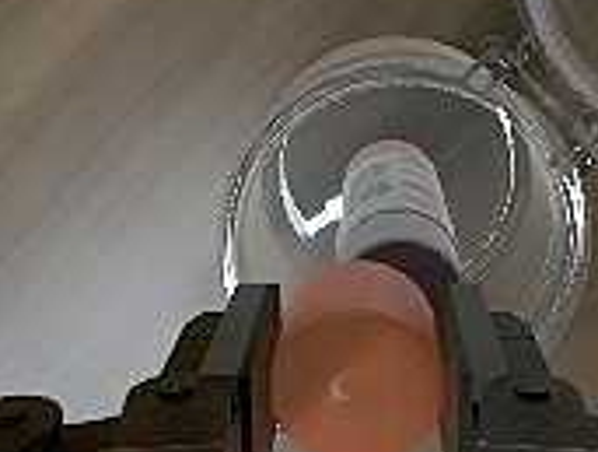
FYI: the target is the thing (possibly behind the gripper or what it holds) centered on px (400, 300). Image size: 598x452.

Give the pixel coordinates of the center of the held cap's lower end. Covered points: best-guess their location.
[359, 334]
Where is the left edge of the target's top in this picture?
[333, 302]
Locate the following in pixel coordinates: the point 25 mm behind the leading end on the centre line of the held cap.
[357, 395]
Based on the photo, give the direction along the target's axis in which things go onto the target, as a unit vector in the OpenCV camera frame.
[-0.01, -0.32, 0.95]
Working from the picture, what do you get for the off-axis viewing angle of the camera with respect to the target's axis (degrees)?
20 degrees
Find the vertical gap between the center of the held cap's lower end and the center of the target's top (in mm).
11.6 mm
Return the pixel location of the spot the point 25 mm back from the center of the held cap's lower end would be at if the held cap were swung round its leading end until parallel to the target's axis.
[357, 395]
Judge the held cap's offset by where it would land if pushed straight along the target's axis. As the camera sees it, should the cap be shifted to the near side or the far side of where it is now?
the near side
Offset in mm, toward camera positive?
-1.8 mm
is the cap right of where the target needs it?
no
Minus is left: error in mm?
-7.8 mm
